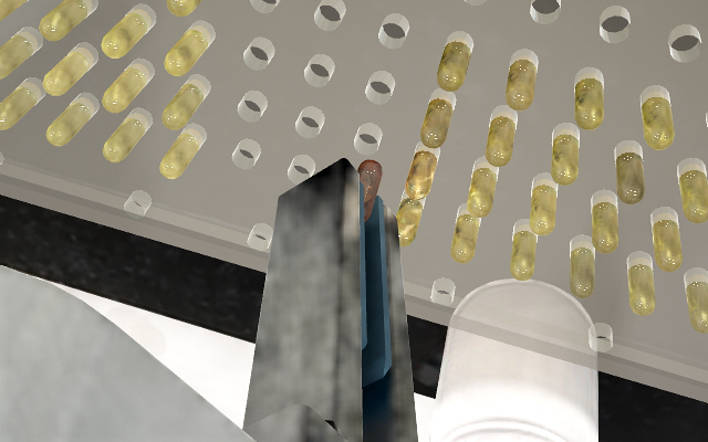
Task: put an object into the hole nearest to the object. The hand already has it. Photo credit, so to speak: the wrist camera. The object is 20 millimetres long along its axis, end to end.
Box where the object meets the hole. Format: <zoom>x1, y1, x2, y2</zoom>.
<zoom>320, 80, 440, 200</zoom>
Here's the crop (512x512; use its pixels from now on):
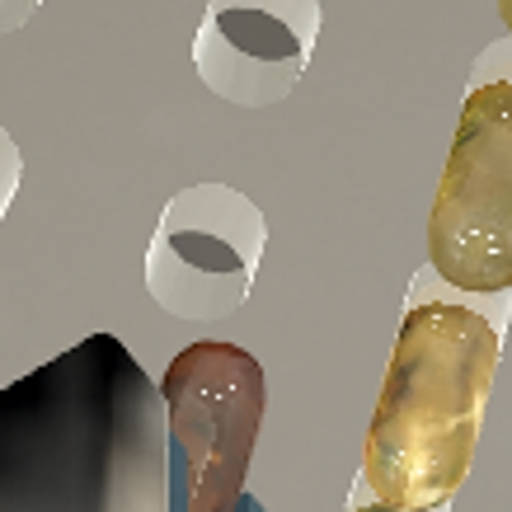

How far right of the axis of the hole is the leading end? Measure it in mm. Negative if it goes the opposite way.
3.2

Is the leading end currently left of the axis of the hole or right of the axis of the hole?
right

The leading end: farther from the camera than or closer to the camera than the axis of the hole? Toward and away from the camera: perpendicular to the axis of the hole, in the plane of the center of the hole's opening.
closer

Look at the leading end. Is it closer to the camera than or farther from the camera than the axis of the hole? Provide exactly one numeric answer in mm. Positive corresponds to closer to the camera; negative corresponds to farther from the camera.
3.1

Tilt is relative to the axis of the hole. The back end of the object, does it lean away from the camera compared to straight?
Yes

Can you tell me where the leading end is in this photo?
(224, 356)

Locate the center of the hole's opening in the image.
(196, 276)

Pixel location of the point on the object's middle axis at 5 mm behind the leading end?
(206, 417)

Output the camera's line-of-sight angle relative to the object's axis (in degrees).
44

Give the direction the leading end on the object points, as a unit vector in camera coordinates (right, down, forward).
[0.22, -0.72, 0.66]

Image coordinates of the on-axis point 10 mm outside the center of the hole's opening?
(160, 369)

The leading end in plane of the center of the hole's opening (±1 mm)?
no

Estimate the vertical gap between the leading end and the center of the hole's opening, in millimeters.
10.9

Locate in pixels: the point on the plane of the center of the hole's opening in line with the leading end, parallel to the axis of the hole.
(261, 255)
